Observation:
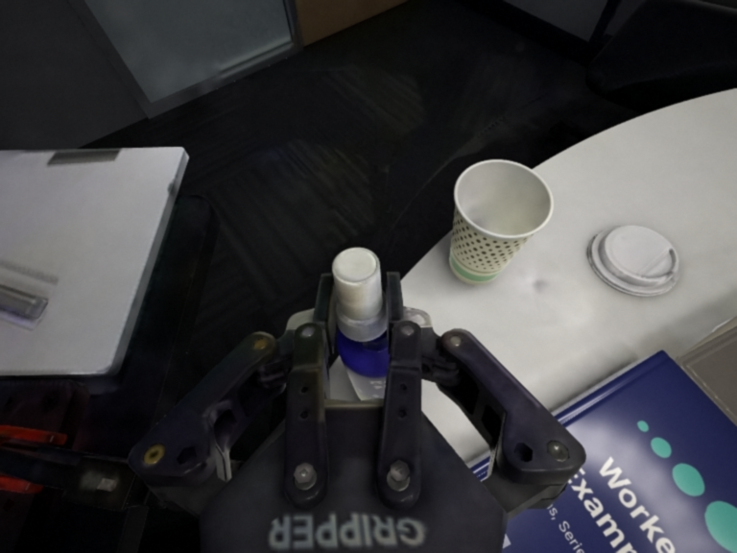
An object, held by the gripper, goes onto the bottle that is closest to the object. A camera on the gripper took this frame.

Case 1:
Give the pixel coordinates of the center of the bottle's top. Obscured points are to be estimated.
(373, 326)

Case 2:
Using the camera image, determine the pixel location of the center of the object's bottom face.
(363, 318)

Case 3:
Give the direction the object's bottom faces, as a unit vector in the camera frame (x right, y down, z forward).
[0.06, 0.60, 0.80]

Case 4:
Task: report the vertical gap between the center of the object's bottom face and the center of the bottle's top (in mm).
21.6 mm

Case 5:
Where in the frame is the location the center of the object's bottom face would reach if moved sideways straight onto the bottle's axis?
(372, 312)

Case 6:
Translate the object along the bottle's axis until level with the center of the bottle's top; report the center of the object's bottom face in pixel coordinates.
(365, 331)

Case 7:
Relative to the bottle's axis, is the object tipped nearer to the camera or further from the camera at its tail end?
Further

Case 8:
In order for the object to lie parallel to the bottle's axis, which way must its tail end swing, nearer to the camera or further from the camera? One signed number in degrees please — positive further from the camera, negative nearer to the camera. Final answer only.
-8.1

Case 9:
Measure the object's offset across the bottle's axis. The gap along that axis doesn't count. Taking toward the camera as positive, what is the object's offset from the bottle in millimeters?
2.5 mm

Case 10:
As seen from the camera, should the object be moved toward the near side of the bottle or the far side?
far

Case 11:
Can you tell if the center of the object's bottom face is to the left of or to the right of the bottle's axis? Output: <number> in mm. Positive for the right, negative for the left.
-5.2

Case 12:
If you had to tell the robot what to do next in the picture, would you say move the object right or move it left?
I'd say move it right.
